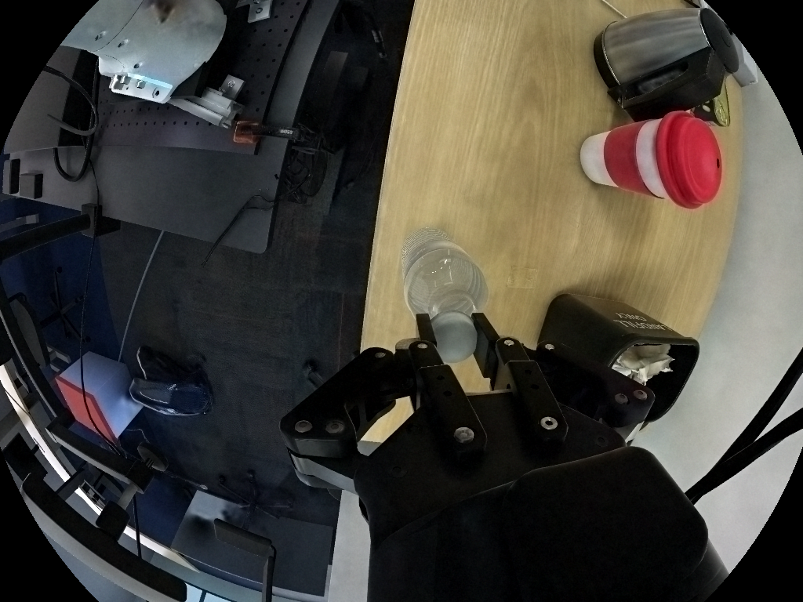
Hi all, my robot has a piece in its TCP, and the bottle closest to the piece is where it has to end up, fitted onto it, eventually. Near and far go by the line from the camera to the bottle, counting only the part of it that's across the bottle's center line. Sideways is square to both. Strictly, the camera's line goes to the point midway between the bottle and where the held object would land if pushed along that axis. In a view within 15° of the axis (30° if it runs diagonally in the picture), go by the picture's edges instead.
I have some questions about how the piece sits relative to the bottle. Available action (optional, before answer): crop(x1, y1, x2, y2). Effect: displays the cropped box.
crop(390, 260, 500, 370)
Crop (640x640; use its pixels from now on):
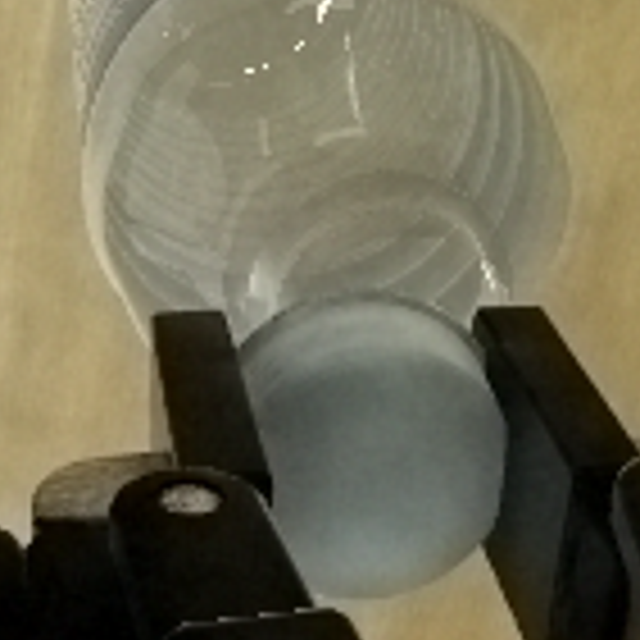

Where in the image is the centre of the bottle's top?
[387, 318]

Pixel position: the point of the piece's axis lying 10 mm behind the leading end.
[370, 473]

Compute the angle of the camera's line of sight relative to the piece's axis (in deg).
30

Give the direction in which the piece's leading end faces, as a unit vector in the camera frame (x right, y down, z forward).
[-0.02, -0.37, 0.93]

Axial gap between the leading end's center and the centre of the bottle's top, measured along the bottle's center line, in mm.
19.5 mm

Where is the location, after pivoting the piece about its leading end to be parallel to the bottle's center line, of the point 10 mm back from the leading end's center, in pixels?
[371, 473]

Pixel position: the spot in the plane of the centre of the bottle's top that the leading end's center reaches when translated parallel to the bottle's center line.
[323, 338]

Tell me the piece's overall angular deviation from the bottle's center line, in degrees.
0
